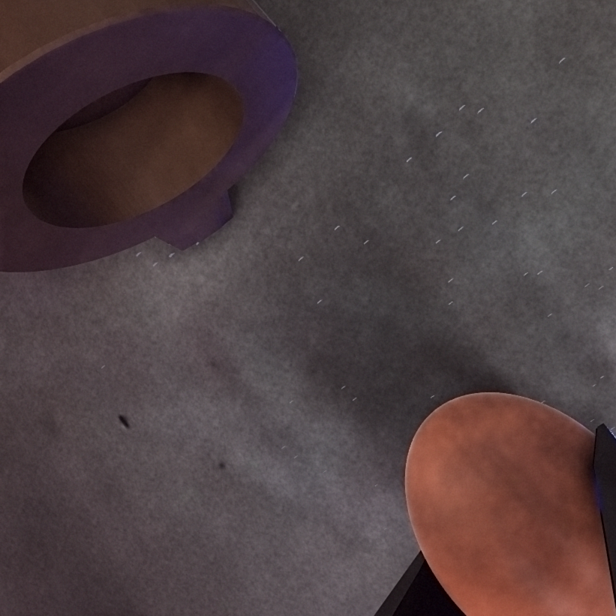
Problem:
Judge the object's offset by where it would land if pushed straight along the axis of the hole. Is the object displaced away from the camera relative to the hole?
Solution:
Yes
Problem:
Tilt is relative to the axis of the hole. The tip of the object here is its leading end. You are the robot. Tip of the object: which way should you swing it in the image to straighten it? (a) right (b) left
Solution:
a
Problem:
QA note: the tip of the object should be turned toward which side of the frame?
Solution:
Right
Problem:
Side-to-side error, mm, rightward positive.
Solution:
8.9 mm
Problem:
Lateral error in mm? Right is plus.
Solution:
8.9 mm
